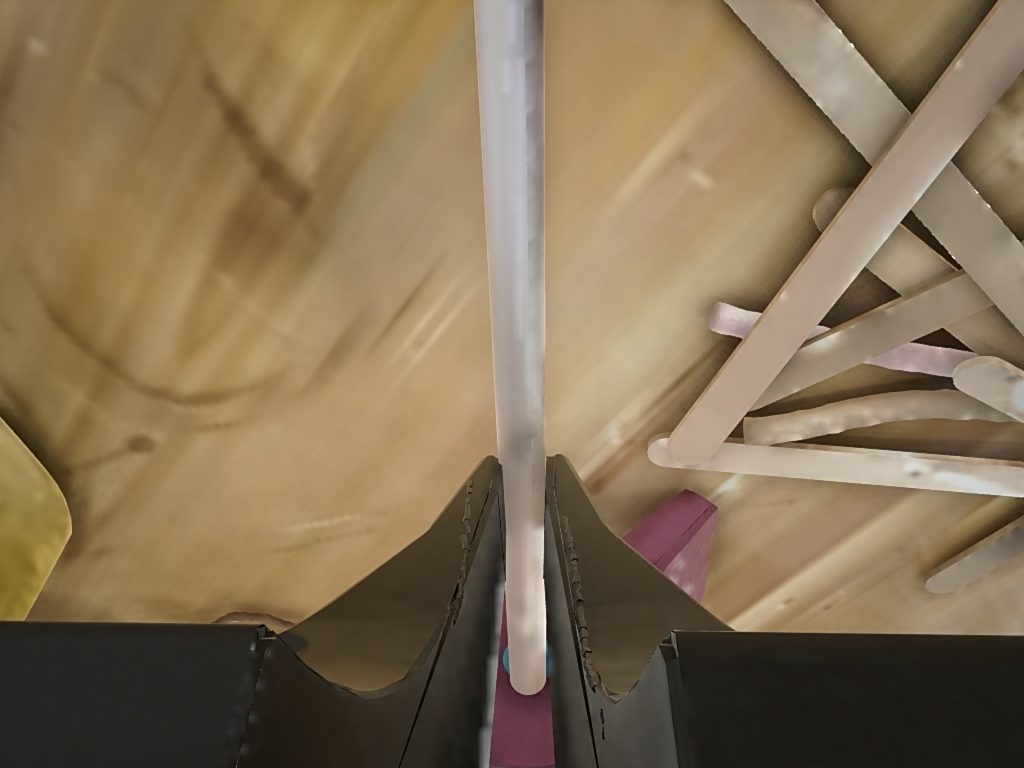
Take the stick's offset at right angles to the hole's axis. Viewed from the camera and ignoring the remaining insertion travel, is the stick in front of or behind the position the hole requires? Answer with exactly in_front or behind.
in_front
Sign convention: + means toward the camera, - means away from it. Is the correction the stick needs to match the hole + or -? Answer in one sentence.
The correction is -.
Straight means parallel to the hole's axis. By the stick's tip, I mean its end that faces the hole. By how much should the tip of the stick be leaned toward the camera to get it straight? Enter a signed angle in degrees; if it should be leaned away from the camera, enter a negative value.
4°
